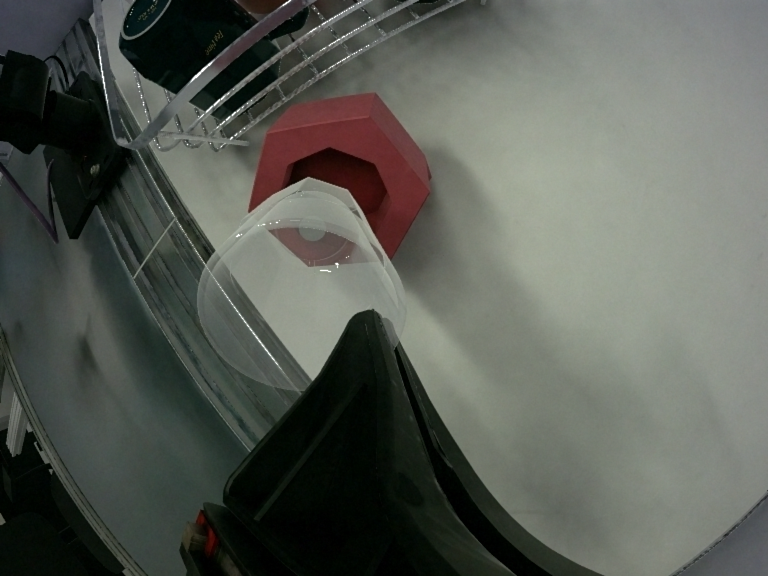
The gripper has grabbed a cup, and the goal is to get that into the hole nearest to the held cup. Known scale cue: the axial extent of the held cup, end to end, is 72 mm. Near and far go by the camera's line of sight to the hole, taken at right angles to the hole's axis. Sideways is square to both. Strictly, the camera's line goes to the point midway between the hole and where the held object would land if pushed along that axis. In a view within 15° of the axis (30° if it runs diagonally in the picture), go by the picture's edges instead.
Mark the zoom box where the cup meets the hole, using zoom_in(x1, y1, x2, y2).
zoom_in(110, 130, 500, 520)
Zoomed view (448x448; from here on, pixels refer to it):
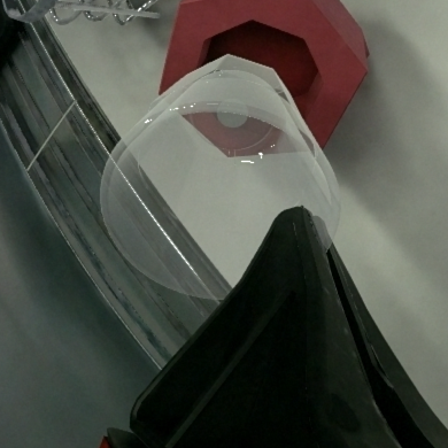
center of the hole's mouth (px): (256, 82)
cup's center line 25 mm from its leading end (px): (228, 138)
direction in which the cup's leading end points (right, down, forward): [-0.11, -0.54, 0.83]
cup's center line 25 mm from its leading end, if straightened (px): (220, 149)
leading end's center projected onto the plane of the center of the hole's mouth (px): (237, 96)
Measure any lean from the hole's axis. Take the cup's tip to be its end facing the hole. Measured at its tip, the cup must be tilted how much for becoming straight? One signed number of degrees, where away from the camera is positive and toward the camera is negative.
-13.5°
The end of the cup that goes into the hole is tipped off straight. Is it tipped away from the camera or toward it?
away
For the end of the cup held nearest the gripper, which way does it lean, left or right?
right
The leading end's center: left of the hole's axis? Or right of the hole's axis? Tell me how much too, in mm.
5.8 mm left
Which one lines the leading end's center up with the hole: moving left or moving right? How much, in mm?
5.8 mm right
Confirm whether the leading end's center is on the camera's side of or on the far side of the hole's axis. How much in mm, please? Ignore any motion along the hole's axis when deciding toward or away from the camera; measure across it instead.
9.8 mm to the far side
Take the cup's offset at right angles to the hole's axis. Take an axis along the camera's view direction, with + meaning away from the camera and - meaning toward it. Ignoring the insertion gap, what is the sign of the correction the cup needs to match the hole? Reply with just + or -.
-
